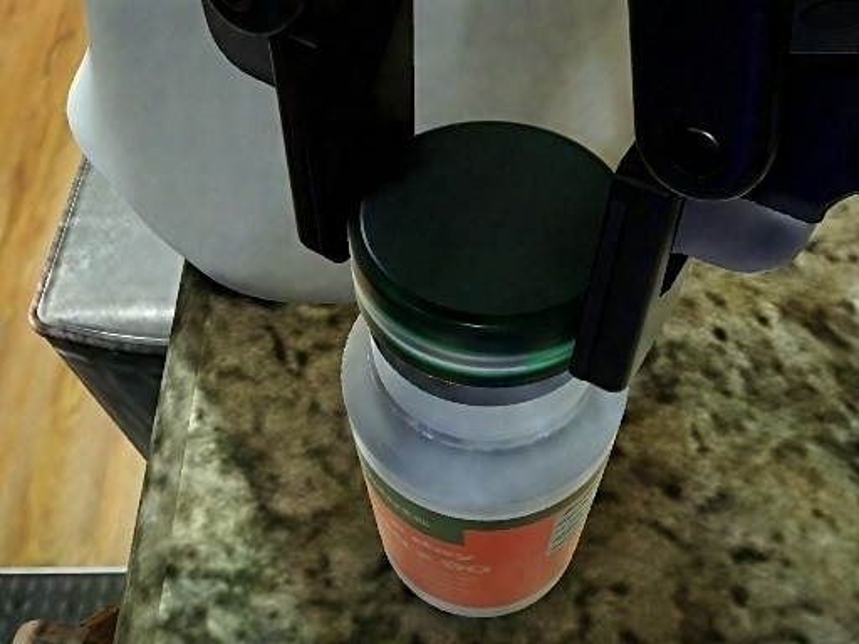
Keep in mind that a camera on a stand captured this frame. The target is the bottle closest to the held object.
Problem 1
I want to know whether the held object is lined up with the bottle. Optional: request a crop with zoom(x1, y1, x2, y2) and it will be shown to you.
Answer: zoom(210, 10, 630, 430)
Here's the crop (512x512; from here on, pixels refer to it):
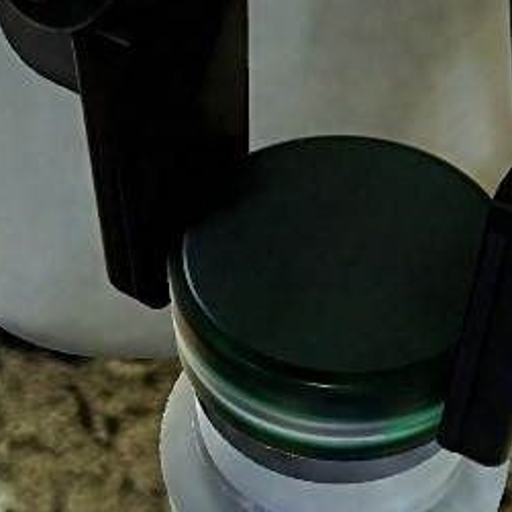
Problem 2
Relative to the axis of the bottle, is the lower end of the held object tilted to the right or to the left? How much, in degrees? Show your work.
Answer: Lower end at (338, 325)
10 mm back along its center line: (342, 269)
If it were straight, that would be at (340, 274)
The difference has a component of 2.1 px to the right
At about 8.79 px/mm, that's 2.1 / 8.79 = 0.2 mm
Its top leans asin(0.2 / 10) = 1° that way, so its lower end points to the left
Final answer: Left, 1°
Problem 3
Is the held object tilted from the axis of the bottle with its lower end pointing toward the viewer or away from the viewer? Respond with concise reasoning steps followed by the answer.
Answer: Lower end at (338, 325)
10 mm back along its center line: (342, 269)
If it were straight, that would be at (340, 274)
The difference has a component of 5.4 px away from the viewer
At about 6.98 px/mm, that's 5.4 / 6.98 = 0.8 mm
Its top leans asin(0.8 / 10) = 5° that way, so its lower end points toward the viewer
Final answer: Toward
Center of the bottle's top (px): (336, 350)
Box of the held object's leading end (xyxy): [177, 210, 502, 464]
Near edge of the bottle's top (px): (331, 485)
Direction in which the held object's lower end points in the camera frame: [0.01, 0.59, 0.81]
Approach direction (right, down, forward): [0.04, 0.53, 0.85]
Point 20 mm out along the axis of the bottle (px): (340, 250)
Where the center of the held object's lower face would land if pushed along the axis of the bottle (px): (337, 352)
